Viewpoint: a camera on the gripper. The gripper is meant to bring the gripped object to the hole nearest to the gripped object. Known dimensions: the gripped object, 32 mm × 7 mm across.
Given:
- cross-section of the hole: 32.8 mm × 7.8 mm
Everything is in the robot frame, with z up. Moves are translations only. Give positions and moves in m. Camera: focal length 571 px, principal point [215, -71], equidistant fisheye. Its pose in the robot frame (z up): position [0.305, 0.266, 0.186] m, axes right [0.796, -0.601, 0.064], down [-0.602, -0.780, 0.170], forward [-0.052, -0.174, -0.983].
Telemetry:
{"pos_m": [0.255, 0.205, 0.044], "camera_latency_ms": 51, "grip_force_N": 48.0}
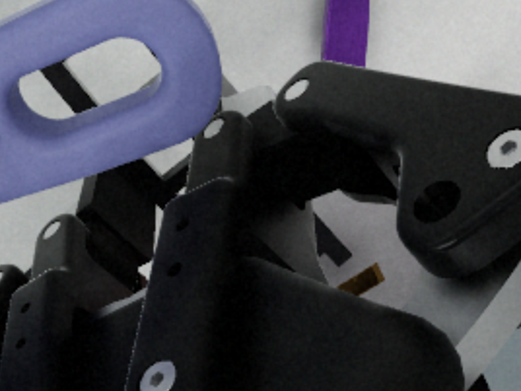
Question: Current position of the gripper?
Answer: [0.255, 0.205, 0.044]

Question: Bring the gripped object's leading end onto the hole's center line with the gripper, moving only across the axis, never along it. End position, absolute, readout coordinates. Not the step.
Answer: [0.258, 0.205, 0.050]
